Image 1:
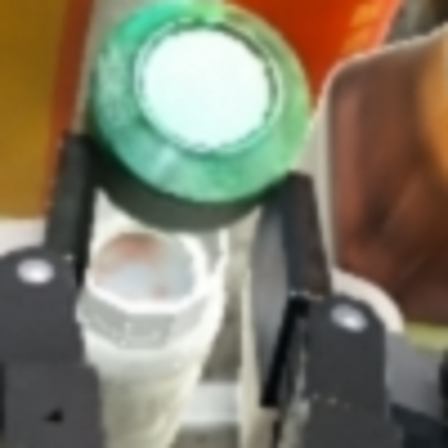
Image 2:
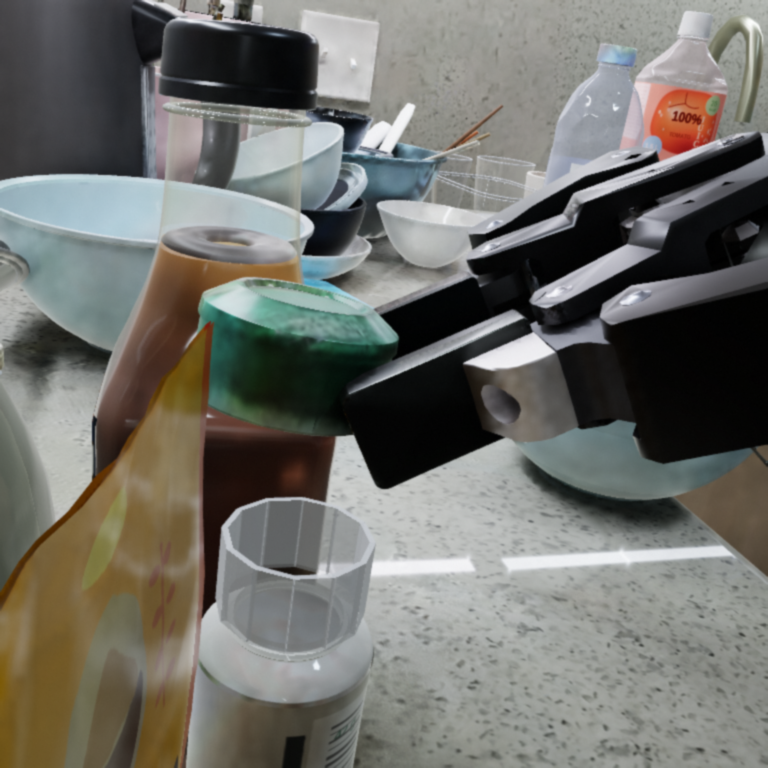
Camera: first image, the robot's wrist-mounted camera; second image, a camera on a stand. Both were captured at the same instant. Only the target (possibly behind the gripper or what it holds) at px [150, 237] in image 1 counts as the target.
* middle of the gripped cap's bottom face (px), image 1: (182, 136)
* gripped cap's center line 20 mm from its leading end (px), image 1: (205, 89)
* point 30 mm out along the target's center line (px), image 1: (167, 165)
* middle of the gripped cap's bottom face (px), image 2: (283, 402)
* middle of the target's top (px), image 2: (299, 534)
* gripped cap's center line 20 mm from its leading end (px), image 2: (302, 309)
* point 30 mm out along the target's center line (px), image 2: (315, 409)
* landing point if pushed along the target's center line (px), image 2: (269, 528)
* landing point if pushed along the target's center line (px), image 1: (164, 210)

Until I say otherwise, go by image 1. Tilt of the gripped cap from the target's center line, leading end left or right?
left

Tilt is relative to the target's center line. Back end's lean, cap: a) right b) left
a

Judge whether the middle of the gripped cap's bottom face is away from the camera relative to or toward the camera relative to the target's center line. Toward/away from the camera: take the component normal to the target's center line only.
away

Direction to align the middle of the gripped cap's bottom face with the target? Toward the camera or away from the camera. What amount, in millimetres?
toward, 6.7 mm

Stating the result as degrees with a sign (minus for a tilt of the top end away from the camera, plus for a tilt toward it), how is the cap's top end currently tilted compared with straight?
+5°

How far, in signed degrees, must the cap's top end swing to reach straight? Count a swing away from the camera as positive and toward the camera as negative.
+5°

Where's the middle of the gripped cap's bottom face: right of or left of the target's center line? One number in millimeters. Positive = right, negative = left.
1.5

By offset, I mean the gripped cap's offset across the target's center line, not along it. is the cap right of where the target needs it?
yes
